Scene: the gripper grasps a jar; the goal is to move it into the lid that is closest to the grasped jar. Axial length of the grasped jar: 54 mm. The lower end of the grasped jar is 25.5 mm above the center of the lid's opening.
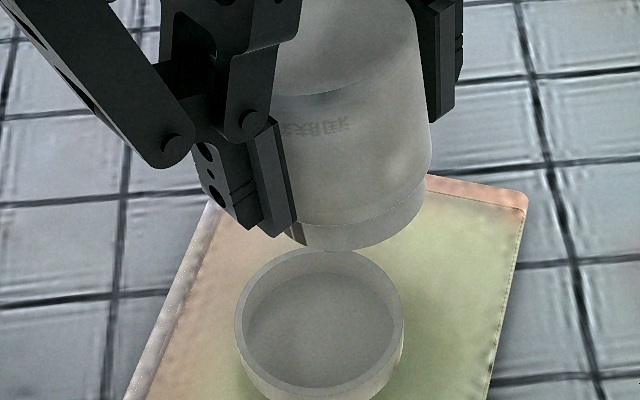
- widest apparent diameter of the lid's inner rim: 155 px
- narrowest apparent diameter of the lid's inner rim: 135 px
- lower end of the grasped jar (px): (348, 193)
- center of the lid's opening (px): (318, 317)
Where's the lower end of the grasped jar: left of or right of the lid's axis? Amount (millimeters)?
right, 11.6 mm
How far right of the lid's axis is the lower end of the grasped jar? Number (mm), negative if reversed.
11.6
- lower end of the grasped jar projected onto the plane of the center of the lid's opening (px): (351, 244)
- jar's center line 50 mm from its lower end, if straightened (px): (338, 65)
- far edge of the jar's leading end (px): (342, 141)
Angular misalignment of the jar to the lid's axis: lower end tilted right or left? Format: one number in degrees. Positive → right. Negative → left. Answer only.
5
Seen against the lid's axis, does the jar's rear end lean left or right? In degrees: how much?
left, 5 degrees
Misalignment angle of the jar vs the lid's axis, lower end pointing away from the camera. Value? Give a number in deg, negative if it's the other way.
-10
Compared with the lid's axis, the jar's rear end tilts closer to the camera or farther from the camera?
farther
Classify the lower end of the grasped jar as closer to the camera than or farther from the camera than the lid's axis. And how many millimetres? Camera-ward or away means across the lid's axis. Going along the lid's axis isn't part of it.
farther, 22.6 mm
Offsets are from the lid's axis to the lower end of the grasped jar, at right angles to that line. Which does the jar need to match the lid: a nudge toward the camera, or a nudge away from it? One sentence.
It needs a nudge toward the camera.
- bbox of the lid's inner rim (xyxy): [242, 252, 394, 387]
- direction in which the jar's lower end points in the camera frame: [0.17, 0.70, 0.70]
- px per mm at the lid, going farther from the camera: 3.2
